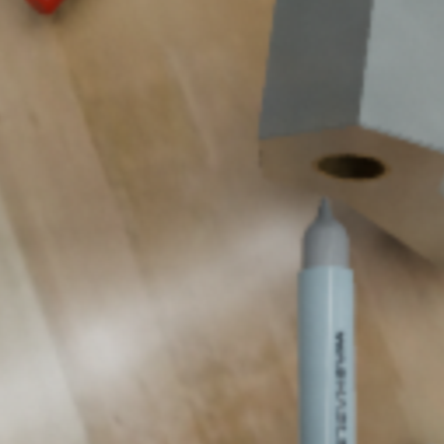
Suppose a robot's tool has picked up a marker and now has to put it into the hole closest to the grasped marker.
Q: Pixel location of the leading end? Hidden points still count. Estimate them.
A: (324, 198)
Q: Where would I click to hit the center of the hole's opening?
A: (351, 167)
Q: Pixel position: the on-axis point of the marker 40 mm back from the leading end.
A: (325, 406)
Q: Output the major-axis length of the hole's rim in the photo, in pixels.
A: 68 px
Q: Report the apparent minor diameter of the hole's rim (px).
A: 24 px
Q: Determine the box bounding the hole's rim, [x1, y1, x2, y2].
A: [317, 155, 385, 179]
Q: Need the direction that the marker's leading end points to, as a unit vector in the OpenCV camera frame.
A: [0.01, -0.99, 0.12]
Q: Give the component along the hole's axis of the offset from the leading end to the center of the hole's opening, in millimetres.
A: 4.0 mm
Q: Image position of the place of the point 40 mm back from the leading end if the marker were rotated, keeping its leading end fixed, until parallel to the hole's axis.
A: (299, 405)
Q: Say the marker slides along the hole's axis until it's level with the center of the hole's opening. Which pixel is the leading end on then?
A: (326, 177)
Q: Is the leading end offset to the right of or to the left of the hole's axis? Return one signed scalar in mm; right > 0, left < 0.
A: -4.3
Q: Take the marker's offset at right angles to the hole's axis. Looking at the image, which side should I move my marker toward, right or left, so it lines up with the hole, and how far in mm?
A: Right, 4.3 mm
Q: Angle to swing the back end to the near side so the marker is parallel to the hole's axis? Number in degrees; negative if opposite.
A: -0.8
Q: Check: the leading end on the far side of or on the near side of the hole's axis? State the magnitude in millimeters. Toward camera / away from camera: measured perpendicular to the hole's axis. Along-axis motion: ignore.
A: Far side, 6.4 mm
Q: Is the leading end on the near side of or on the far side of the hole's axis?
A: Far side
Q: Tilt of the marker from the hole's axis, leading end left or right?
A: Left
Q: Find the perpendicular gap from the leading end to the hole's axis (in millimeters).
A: 7.7 mm
